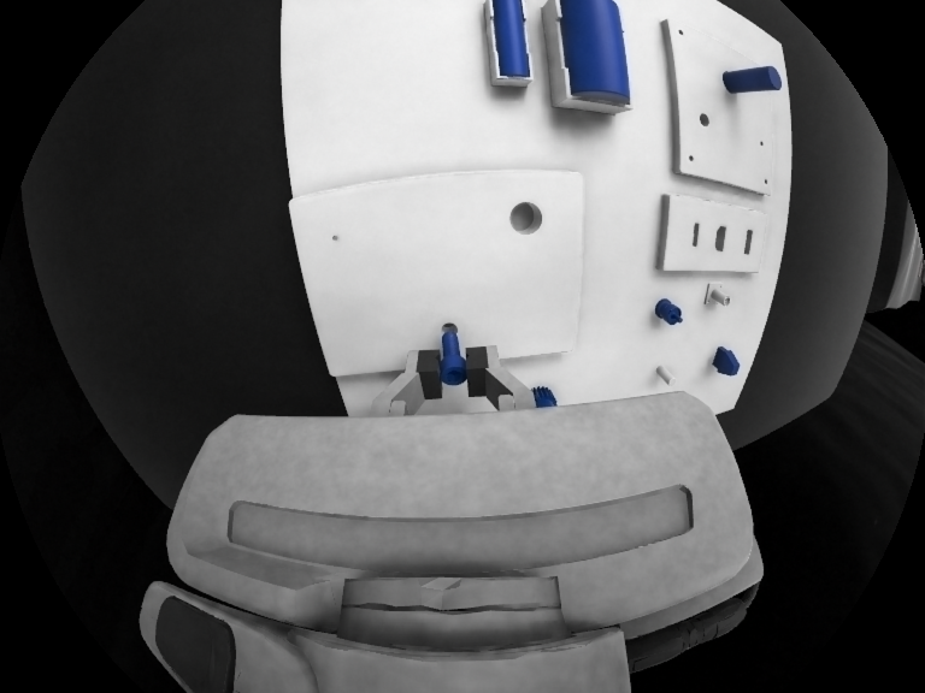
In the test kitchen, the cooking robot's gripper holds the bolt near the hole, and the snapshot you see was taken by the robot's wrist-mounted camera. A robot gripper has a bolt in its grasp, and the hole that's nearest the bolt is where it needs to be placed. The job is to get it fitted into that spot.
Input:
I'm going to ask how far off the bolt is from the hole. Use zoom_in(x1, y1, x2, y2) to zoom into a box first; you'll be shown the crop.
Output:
zoom_in(410, 270, 540, 400)
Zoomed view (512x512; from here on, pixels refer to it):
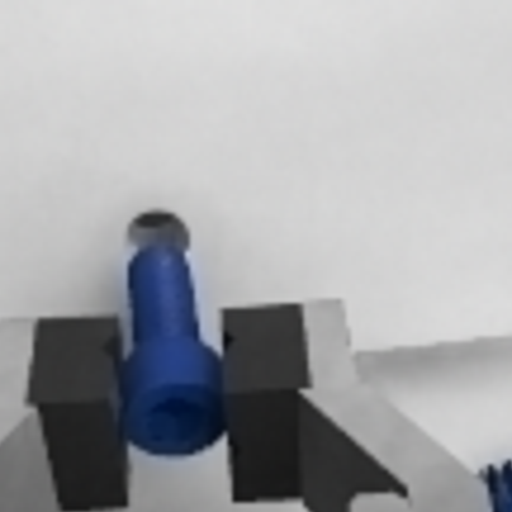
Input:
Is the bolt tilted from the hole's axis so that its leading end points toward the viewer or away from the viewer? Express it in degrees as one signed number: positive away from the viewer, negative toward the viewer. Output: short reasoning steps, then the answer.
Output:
If it were straight, the bolt would be seen about 27° from end-on
It's seen about 39° from end-on
Its tail end leans 39 - 27 = 12° away from the viewer, so its leading end points toward the viewer
Answer: -12
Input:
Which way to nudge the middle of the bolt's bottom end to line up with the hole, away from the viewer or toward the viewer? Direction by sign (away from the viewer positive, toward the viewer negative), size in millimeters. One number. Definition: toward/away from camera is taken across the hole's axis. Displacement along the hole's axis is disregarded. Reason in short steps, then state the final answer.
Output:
Leading end at [158, 268], hole at [156, 241]
Gap along the axis ≈ 11.4 mm
Pushed straight in, it lands at [154, 231]
Its miss has a component of 10.3 px toward the viewer
Scale that way ≈ 6.44 px/mm
Offset = 10.3 / 6.44 = 1.6 mm
Answer: 1.6
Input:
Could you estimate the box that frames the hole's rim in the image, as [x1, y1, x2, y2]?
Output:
[124, 212, 188, 269]
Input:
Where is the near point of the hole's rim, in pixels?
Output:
[153, 212]
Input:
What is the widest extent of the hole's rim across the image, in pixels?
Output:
65
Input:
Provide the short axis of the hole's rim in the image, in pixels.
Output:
57
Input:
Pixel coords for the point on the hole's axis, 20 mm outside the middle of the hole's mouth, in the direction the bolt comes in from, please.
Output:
[165, 310]
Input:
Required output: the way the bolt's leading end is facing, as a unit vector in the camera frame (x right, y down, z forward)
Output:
[-0.10, -0.65, 0.75]
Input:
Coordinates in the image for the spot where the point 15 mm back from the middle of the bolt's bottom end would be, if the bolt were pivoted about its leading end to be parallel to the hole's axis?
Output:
[165, 325]
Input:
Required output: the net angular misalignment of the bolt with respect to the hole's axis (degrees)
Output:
12
